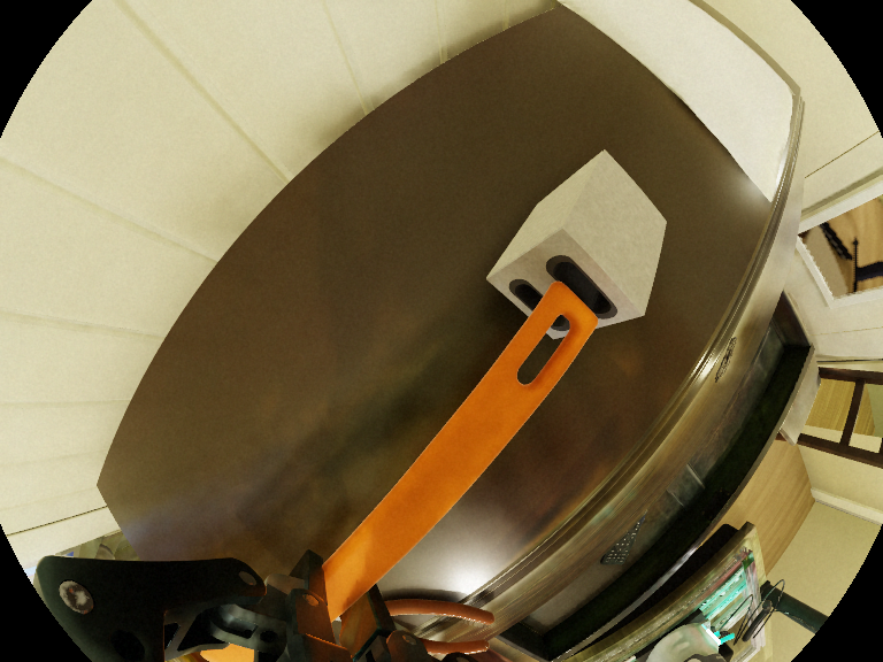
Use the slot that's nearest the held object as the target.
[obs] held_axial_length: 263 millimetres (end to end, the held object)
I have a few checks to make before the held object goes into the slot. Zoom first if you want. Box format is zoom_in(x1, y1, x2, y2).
zoom_in(380, 230, 670, 520)
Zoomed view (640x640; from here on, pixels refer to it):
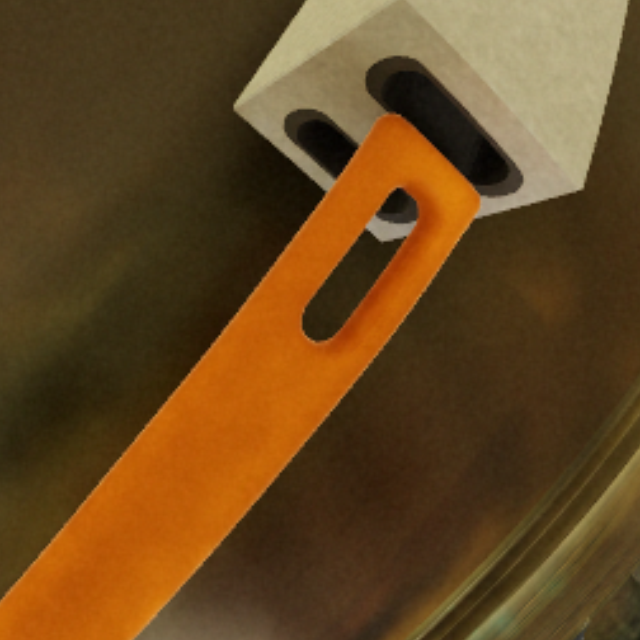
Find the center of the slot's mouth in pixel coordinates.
[445, 131]
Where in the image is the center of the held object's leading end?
[438, 153]
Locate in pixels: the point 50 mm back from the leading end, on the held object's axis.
[234, 433]
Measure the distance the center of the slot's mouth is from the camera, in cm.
11.3 cm
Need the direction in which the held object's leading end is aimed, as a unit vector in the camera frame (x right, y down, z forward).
[0.61, -0.79, 0.05]
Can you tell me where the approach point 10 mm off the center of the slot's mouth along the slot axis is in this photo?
[423, 180]
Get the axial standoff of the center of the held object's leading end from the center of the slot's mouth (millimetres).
4 mm
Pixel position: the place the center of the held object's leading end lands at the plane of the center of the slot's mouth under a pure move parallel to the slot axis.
[447, 132]
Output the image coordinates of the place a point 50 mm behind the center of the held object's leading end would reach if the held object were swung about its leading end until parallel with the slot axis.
[279, 457]
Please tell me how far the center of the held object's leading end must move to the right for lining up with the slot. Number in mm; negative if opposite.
0
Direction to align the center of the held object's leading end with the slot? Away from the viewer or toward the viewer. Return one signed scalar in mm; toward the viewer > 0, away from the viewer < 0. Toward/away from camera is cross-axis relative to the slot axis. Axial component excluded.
0
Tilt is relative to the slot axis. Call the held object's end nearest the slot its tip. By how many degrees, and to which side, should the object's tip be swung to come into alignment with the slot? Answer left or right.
8.2 degrees, left
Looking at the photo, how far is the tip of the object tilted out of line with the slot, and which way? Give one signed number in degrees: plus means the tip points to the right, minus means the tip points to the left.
8.2°
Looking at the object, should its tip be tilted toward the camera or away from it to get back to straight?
away
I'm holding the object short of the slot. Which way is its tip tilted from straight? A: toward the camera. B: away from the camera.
A
